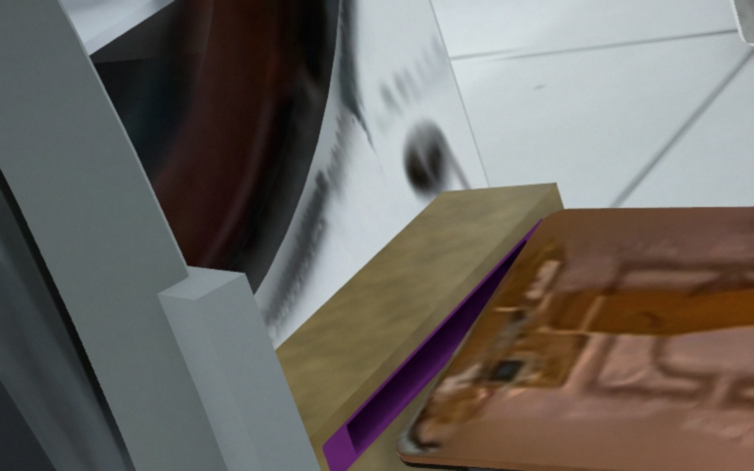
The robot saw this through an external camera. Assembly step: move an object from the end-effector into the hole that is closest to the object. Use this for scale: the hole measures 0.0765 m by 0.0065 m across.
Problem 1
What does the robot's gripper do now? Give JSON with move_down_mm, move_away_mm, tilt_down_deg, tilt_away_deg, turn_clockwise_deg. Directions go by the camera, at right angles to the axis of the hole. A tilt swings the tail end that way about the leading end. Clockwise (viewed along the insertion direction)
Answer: {"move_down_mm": 1.8, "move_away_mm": 2.0, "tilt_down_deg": -3, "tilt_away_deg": 2, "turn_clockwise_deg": 12}
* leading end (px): (473, 330)
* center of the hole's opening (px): (446, 340)
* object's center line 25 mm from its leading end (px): (581, 333)
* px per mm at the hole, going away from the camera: 2.7
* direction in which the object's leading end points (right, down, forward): [-0.80, 0.00, 0.61]
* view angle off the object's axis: 55°
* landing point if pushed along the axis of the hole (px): (440, 332)
